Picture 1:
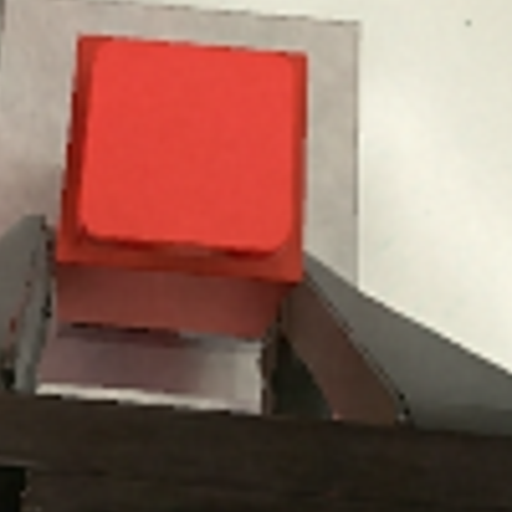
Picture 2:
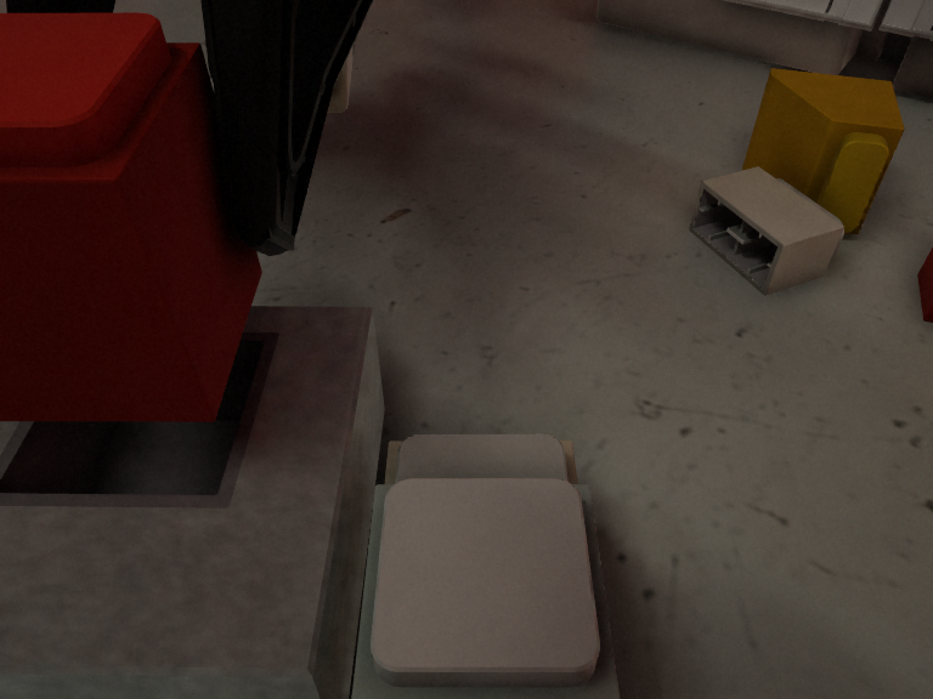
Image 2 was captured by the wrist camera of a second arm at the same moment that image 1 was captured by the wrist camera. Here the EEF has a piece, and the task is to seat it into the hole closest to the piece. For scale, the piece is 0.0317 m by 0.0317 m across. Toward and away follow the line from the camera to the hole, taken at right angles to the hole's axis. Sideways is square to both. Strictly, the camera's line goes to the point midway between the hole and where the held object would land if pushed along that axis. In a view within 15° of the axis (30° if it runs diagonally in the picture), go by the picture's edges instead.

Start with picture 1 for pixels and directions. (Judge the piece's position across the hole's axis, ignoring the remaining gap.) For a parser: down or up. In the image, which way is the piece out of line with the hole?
down
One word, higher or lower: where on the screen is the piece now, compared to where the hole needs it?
lower
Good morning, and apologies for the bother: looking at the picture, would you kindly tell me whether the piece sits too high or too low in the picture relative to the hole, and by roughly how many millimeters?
Too low, by 1.9 mm
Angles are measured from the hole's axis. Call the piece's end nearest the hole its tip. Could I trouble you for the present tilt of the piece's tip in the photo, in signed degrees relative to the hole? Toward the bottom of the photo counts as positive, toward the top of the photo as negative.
+2.1°
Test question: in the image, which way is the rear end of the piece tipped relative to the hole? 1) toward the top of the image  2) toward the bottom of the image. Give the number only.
1
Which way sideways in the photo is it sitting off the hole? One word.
left
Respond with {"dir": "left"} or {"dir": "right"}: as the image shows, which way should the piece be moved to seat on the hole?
{"dir": "right"}
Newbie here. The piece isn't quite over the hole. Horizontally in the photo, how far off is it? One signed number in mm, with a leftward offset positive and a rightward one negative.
+2.7 mm
